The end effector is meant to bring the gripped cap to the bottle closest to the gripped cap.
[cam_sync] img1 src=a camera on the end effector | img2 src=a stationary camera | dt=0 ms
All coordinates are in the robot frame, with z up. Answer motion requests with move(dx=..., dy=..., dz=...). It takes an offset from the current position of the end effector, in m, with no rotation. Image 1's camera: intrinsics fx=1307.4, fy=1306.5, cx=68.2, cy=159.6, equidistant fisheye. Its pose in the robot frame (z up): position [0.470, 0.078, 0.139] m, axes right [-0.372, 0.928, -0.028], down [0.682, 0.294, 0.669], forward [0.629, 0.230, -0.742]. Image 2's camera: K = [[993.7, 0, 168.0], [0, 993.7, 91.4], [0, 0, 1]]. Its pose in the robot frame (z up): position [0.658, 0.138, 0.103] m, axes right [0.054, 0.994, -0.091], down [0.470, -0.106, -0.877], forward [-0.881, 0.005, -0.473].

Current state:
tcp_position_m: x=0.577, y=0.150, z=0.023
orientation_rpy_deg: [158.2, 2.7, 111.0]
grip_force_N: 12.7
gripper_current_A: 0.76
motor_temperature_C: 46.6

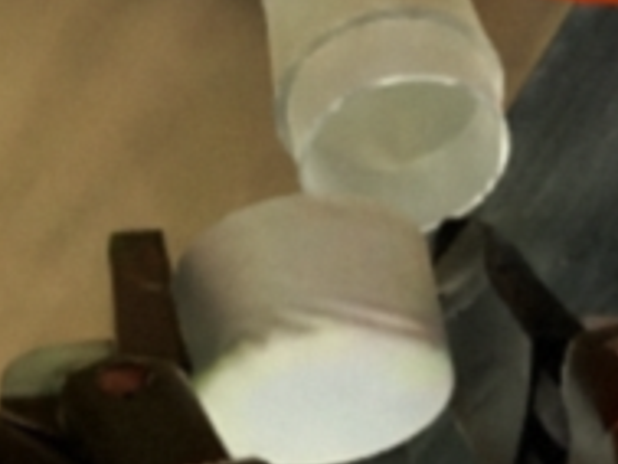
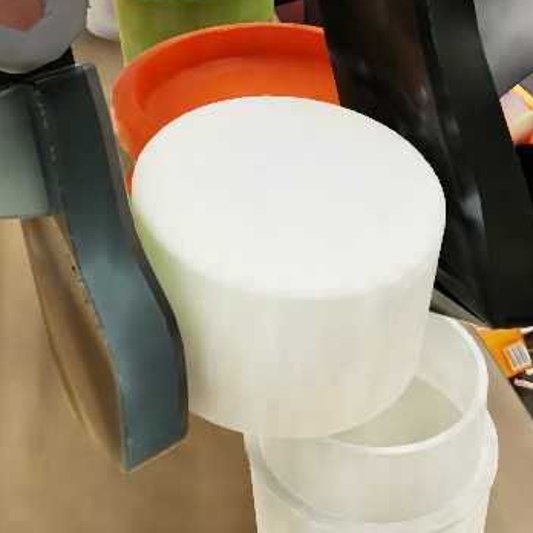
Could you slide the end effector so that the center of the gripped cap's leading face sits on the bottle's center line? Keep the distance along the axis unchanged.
move(dx=-0.009, dy=0.013, dz=0.000)
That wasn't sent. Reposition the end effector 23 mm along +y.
move(dx=0.000, dy=0.023, dz=0.000)
